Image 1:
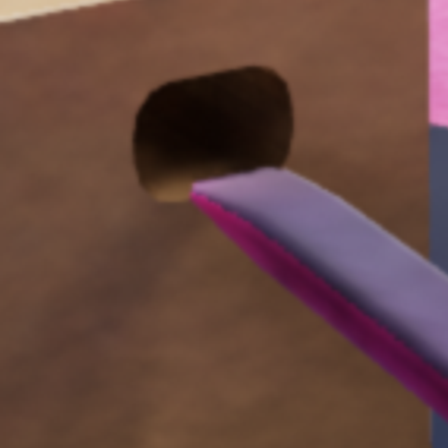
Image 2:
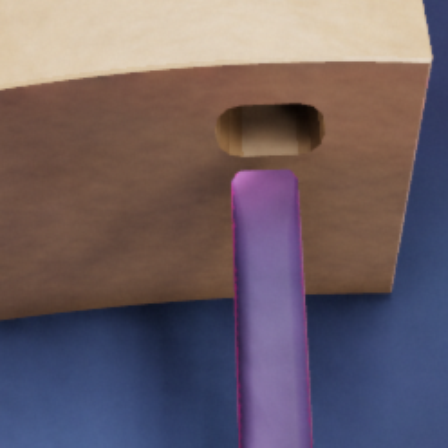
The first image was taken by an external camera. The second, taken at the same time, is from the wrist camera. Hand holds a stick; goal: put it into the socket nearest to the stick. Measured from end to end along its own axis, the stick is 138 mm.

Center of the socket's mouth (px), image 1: [213, 134]
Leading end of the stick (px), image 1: [232, 180]
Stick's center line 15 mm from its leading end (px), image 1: [326, 252]
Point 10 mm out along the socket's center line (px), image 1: [273, 174]
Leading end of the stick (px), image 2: [264, 172]
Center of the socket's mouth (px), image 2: [270, 130]
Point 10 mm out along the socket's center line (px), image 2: [273, 194]
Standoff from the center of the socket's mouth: 5.1 mm
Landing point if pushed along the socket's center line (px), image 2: [262, 140]
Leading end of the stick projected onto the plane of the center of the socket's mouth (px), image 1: [203, 159]
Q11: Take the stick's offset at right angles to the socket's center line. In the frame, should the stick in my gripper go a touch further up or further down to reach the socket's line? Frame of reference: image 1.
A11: up
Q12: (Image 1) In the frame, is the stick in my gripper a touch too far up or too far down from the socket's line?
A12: down
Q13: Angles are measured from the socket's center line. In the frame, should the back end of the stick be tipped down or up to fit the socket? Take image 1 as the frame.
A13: up
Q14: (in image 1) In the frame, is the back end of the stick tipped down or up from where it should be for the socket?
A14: down
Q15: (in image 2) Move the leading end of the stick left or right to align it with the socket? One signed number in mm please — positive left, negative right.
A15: -0.9
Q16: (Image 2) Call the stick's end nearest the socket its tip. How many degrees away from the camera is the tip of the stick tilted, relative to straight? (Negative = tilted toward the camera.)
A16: -2°
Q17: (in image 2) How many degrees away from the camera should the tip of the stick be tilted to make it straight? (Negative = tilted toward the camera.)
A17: 2°
